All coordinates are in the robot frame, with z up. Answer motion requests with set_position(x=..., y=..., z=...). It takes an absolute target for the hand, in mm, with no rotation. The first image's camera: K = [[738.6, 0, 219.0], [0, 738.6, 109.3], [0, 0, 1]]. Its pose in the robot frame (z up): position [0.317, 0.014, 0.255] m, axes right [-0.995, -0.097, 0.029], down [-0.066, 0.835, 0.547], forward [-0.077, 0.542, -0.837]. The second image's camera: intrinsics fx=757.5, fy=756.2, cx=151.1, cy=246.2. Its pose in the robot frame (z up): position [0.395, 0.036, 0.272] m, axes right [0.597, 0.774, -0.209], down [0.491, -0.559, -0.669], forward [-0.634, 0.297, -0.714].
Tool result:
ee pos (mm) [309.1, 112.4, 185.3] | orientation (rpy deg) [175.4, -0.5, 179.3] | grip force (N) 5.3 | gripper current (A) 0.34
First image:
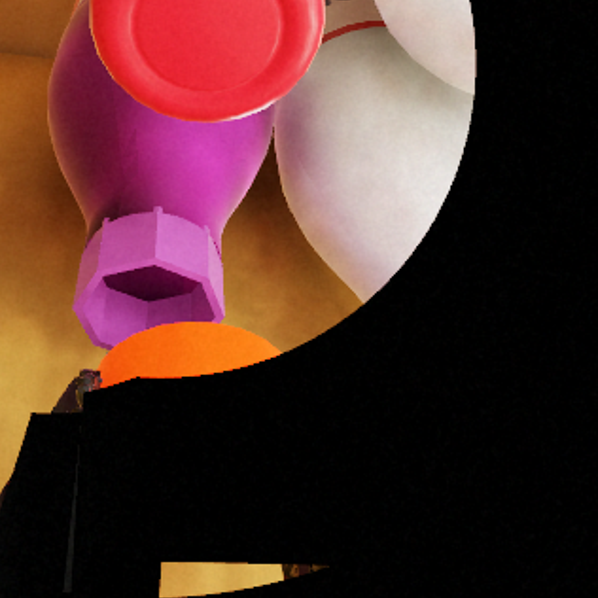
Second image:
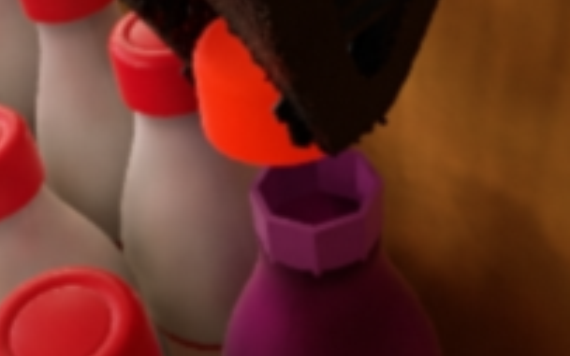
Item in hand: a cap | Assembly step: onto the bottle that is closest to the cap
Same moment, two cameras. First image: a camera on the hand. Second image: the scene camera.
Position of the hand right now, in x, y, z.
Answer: [309.1, 112.4, 185.3]

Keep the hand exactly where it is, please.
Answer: set_position(x=309.1, y=112.4, z=185.3)

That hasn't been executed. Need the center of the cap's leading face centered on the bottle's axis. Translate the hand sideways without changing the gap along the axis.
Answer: set_position(x=316.6, y=111.4, z=185.3)
